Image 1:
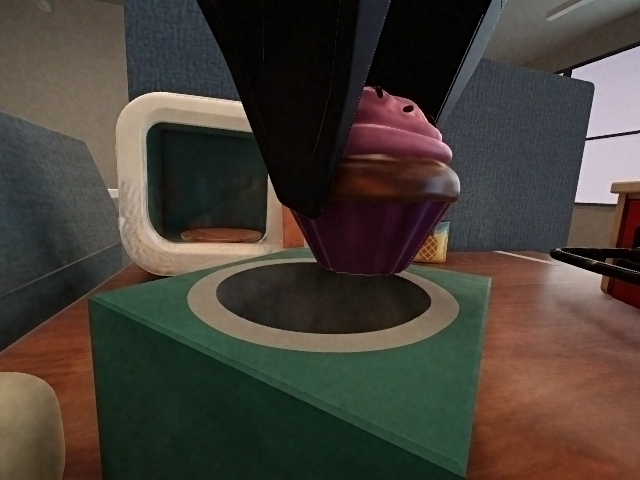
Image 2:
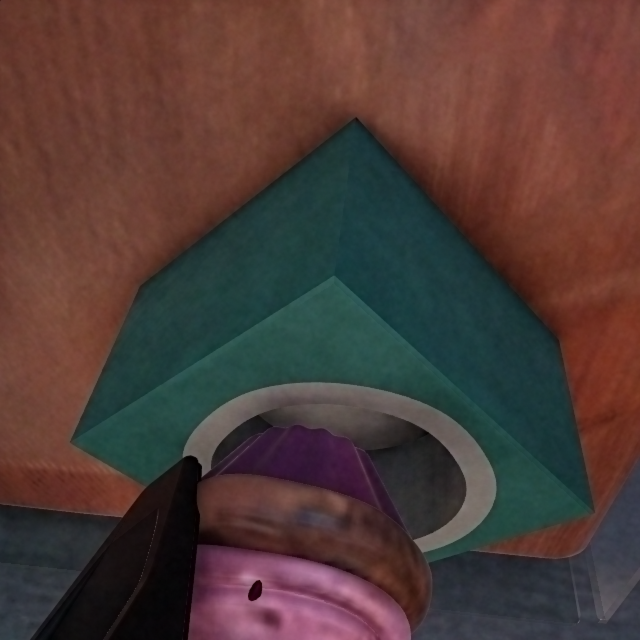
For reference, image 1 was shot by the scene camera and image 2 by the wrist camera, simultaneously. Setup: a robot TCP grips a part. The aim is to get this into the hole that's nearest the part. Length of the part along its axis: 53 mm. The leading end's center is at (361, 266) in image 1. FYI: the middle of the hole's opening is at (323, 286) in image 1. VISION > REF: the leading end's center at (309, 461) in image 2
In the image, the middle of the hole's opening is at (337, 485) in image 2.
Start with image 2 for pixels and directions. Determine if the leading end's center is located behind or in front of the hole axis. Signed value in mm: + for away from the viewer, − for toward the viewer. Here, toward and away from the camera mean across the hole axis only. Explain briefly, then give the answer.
Image 2: leading end at (309, 461), hole at (337, 485)
Image 1: leading end at (361, 266), hole at (323, 286)
Let g be the gap along the axis, d the offset away from image 2's camera, and s the offset to the right in image 2
s ≈ -6.7 mm
In image 2 it looks -4.1 mm out along the axis: 0.85 g + 0.53 d + 0.01 s = -4.1
In image 1 it looks 11.6 mm across the axis (right is positive): -0.97 d + 0.24 s = 11.6
Solving: g = 3.7 mm, d = -13.6 mm
Final answer: -13.6
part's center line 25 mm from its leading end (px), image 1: (365, 185)
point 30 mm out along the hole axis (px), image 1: (328, 177)
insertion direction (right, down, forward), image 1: [-0.04, 0.99, 0.16]
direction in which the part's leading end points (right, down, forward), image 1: [-0.03, 0.99, 0.11]
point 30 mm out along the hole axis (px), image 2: (324, 620)
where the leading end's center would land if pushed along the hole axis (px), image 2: (311, 446)
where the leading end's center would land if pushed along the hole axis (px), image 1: (361, 278)

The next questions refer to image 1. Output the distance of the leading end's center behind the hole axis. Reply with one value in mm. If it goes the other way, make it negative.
10.5
